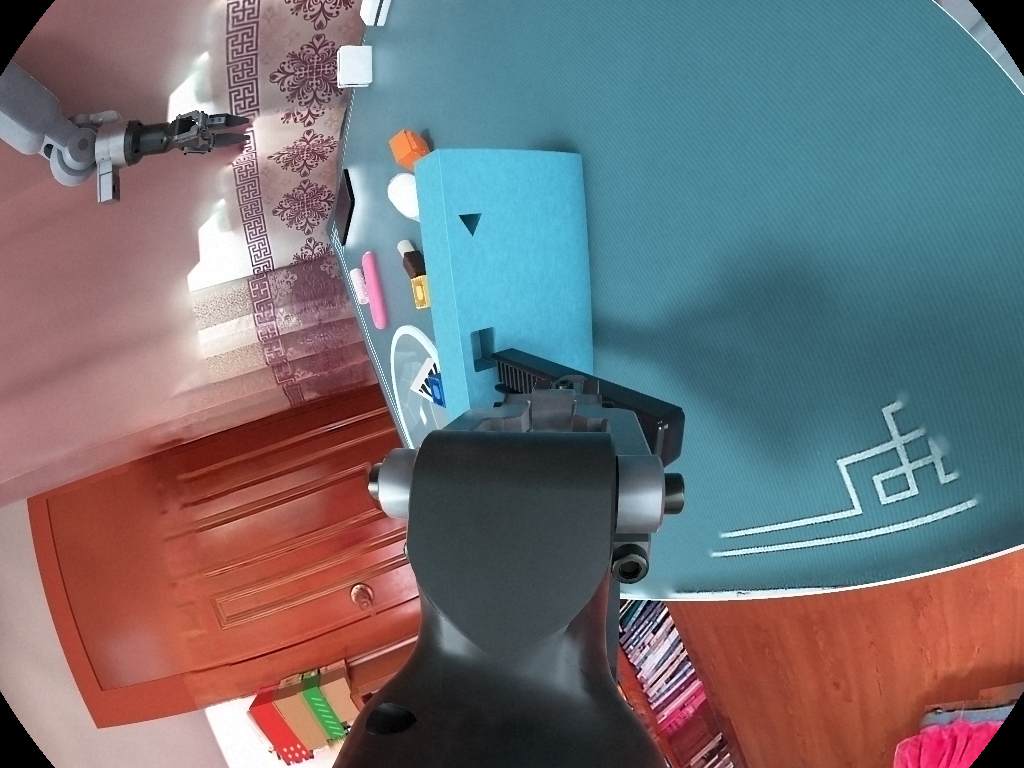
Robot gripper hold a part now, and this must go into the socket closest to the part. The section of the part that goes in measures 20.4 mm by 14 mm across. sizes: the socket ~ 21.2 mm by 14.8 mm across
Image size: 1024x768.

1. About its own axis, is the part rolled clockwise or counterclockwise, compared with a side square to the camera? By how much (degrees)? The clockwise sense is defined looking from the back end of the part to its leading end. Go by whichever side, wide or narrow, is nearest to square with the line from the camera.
Counterclockwise, 34 degrees
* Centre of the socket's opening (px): (485, 349)
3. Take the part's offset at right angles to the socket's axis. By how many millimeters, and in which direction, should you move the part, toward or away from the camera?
14 mm toward the camera
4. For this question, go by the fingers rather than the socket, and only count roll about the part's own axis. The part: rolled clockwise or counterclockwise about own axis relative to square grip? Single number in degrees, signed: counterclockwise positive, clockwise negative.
1
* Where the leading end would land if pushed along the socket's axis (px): (501, 367)
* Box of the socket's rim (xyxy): [469, 326, 499, 372]
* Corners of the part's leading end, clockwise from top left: (489, 353), (512, 346), (515, 383), (493, 390)
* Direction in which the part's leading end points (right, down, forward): [-0.57, -0.26, 0.78]
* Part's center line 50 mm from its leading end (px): (567, 395)
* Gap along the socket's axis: 2 mm
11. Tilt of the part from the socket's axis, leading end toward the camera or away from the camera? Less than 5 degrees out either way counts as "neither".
neither
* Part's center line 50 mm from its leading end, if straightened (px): (566, 395)
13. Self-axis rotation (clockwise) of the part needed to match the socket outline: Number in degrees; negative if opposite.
0
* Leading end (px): (503, 368)
